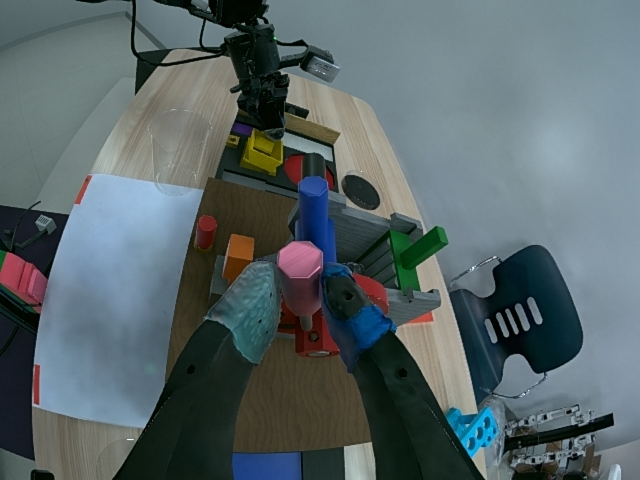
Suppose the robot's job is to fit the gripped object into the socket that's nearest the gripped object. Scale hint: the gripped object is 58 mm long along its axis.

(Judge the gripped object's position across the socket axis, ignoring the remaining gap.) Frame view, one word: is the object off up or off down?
up
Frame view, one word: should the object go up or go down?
down
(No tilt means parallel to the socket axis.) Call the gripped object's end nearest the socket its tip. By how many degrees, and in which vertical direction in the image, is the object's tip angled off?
2.4° down
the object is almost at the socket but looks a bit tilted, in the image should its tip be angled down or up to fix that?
its tip should be angled up.
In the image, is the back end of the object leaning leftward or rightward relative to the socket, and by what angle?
Rightward, 12.2°
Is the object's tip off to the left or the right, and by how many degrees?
The left, 12.2°
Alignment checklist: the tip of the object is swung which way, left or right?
left
